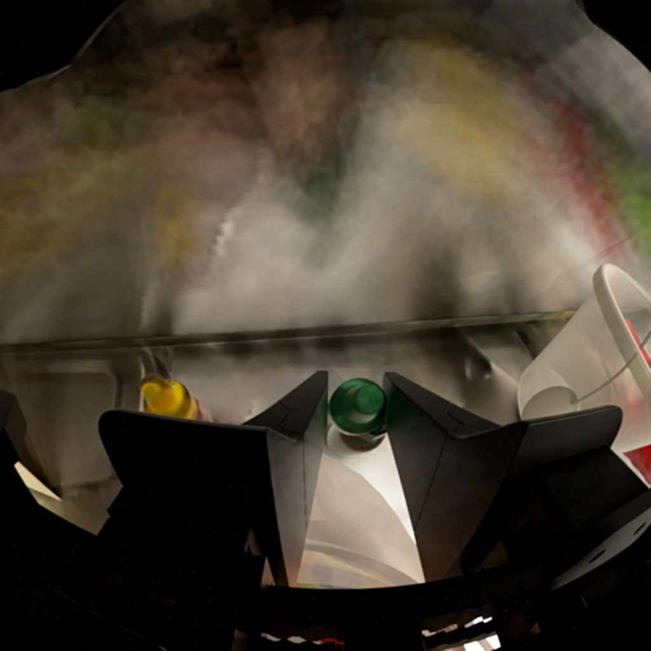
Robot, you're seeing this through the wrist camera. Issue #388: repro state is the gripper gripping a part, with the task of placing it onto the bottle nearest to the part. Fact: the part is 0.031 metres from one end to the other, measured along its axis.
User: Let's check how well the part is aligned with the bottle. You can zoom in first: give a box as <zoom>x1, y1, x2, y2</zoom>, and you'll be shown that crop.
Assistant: <zoom>260, 360, 420, 520</zoom>
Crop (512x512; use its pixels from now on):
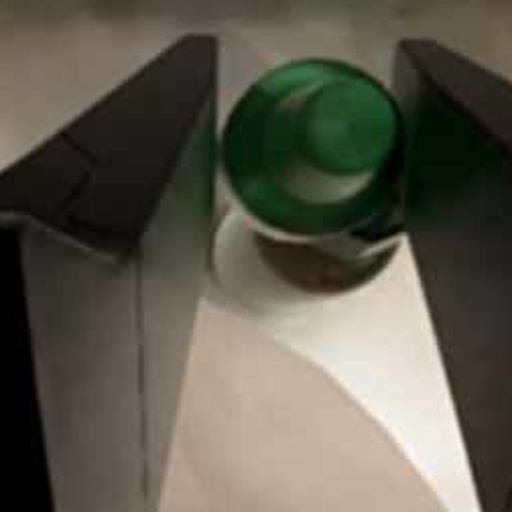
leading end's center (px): [301, 157]
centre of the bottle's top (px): [370, 184]
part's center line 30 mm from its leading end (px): [330, 121]
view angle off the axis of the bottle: 23.1 degrees
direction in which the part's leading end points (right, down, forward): [0.01, 0.38, 0.92]
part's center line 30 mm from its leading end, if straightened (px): [373, 59]
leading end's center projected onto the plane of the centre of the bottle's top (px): [287, 175]

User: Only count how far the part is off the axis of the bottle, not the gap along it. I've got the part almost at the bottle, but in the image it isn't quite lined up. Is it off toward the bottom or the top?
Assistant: top

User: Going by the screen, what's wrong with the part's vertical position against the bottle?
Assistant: It's high

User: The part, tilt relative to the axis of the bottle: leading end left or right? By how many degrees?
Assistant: right, 7.9 degrees

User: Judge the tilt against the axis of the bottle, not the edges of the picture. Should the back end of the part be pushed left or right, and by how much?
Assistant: Right, 7.9°

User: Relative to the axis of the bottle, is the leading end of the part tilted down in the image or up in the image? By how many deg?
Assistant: up, 11.1 degrees

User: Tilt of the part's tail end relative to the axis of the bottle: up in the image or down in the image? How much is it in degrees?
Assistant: down, 11.1 degrees
